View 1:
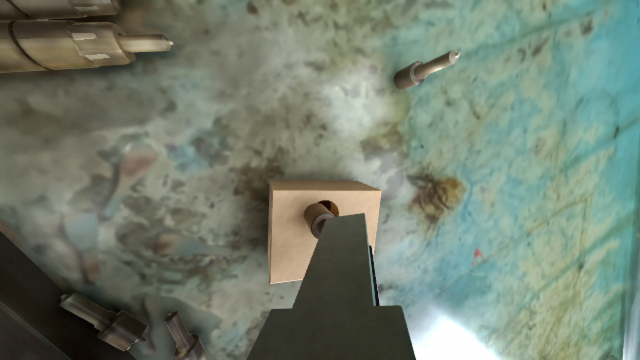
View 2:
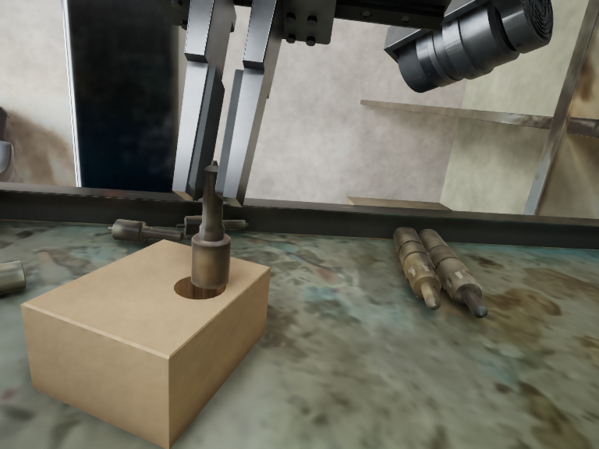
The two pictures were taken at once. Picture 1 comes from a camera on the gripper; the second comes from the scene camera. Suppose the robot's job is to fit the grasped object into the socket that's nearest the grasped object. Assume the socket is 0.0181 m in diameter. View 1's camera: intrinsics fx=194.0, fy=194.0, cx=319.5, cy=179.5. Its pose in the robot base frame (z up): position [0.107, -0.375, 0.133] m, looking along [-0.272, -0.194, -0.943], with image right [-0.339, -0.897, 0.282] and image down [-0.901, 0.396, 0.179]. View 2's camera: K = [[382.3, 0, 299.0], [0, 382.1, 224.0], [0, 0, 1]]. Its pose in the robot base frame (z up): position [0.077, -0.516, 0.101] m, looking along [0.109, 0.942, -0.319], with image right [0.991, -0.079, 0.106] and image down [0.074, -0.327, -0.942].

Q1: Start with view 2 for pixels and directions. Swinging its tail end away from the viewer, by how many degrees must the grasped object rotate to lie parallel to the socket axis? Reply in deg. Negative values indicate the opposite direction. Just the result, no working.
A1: +1

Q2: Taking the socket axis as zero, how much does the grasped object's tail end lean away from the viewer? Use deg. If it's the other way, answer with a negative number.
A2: -1

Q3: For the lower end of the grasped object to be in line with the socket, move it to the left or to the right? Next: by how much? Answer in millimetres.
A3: left, 3 mm

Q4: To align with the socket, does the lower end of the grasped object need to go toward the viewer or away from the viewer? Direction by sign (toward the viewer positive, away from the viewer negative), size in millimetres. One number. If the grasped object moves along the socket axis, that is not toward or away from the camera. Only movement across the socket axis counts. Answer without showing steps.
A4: +4

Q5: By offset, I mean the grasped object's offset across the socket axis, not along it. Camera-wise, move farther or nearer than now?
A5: Nearer
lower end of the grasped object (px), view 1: (315, 214)
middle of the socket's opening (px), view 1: (324, 215)
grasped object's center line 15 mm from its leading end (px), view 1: (323, 225)
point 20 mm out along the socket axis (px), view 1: (336, 230)
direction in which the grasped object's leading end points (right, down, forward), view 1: [-0.29, -0.17, 0.94]
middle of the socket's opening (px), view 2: (200, 286)
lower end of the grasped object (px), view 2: (210, 280)
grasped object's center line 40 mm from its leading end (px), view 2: (213, 175)
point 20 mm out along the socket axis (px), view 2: (201, 234)
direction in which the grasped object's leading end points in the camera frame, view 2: [-0.11, 0.94, 0.33]
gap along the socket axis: 0 mm
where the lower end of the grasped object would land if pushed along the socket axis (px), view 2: (210, 281)
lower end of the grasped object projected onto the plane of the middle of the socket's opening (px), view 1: (315, 214)

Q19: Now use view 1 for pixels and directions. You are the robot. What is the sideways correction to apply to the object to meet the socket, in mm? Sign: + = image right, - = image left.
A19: +5 mm

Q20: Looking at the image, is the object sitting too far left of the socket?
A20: Yes
